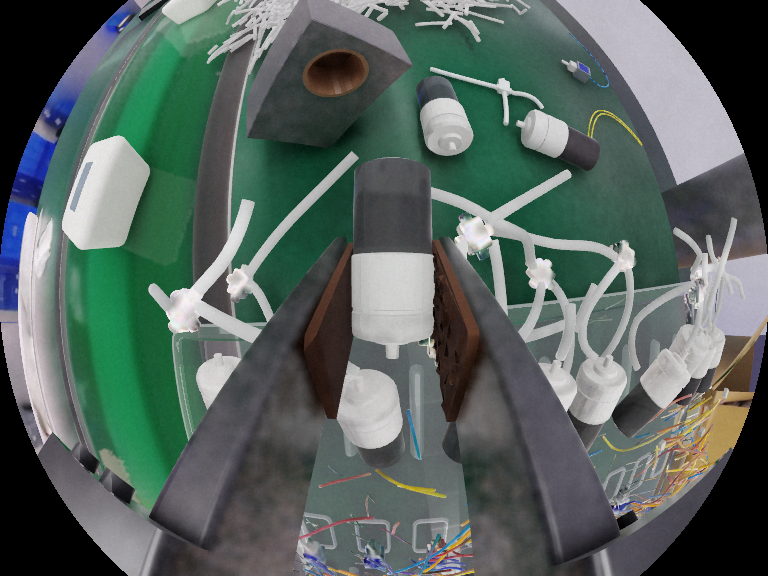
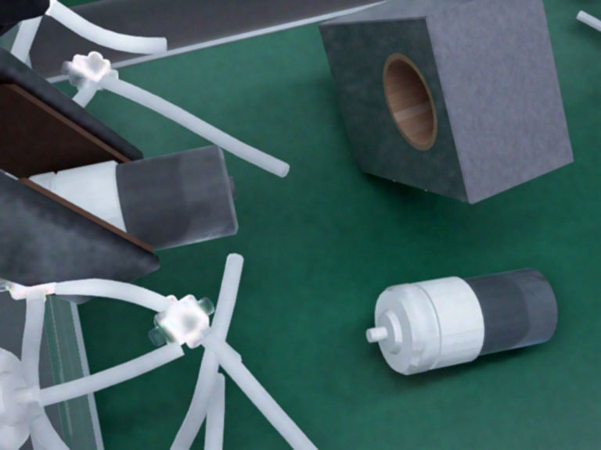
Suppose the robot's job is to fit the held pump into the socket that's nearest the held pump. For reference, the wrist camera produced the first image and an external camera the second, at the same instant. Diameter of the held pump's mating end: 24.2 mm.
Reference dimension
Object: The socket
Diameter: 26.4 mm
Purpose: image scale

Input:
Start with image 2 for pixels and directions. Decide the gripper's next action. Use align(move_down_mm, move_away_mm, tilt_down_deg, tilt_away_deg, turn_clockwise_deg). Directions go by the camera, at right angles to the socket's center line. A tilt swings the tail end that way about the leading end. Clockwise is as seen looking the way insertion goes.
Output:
align(-5.2, 10.2, 9, -13, 0)
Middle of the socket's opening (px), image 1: (336, 74)
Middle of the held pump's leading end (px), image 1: (392, 167)
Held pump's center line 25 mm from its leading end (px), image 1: (392, 242)
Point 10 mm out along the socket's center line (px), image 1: (339, 87)
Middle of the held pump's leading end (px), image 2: (234, 187)
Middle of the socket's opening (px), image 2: (409, 102)
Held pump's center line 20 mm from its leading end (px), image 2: (160, 202)
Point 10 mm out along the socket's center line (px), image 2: (379, 113)
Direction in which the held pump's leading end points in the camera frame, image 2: [0.98, -0.20, 0.07]
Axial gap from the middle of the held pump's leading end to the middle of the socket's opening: 61 mm
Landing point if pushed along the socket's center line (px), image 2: (429, 114)
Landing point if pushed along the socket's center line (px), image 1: (355, 59)

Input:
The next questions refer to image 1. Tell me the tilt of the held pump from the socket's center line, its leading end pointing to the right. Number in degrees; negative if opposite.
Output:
+14.8

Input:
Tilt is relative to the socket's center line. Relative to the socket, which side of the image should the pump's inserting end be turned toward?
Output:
Left

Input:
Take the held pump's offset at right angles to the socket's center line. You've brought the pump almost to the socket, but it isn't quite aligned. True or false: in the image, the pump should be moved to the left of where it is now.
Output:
True
